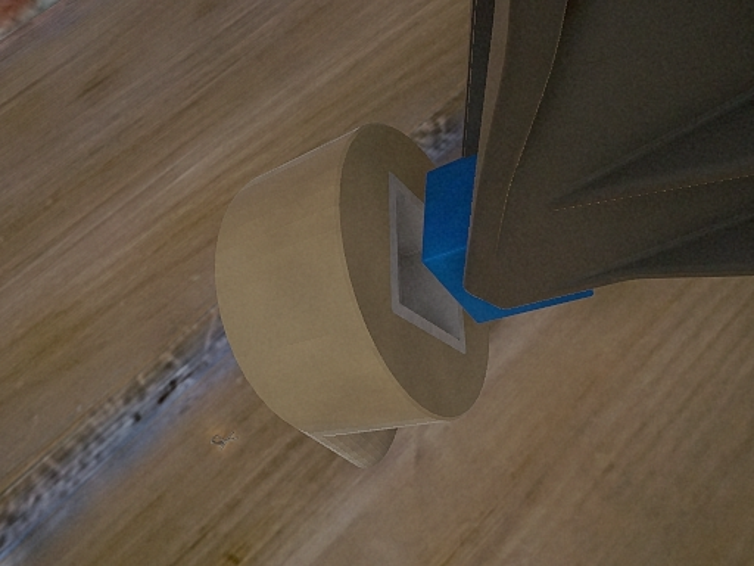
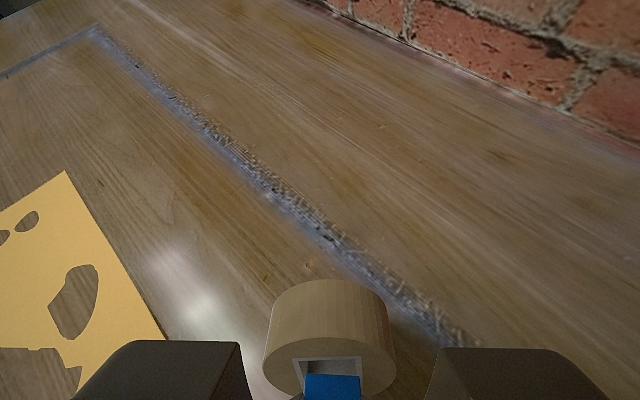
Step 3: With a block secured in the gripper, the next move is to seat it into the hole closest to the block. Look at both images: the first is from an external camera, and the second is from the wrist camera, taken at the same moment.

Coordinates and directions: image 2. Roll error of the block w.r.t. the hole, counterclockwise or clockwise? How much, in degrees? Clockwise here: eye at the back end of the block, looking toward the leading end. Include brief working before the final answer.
Across its leading end, its midline runs from (304, 385) to (355, 387)
Matched to the hole, that would run from (304, 387) to (355, 385)
So it's rolled about 12° clockwise
Final answer: 12° clockwise
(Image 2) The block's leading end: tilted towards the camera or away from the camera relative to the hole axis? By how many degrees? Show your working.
If it were straight, the block would be seen about 67° from end-on
It's seen about 67° from end-on
Its back end leans 67 - 67 = 0°
Final answer: 0°
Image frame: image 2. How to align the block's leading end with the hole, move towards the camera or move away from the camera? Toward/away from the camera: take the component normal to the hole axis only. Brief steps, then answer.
Image 2: leading end at (329, 386), hole at (329, 373)
Image 1: leading end at (451, 248), hole at (429, 266)
Let g be the gap along the axis, d the offset away from image 2's camera, and s the offset to the right in image 2
s ≈ 0.3 mm
In image 2 it looks 5.2 mm out along the axis: 0.91 g + 0.42 d = 5.2
In image 1 it looks -2.3 mm across the axis (down is positive): 0.59 d - 0.81 s = -2.3
Solving: g = 7.3 mm, d = -3.5 mm
Final answer: away
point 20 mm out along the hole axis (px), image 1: (512, 241)
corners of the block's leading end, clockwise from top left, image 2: (305, 372), (359, 375), (351, 399), (302, 396)
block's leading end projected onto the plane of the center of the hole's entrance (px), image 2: (329, 370)
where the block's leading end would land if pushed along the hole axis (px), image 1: (421, 258)
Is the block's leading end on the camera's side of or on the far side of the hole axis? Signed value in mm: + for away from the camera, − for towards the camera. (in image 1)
-2.7
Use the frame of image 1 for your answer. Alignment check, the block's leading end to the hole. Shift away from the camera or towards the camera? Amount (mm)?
2.7 mm away
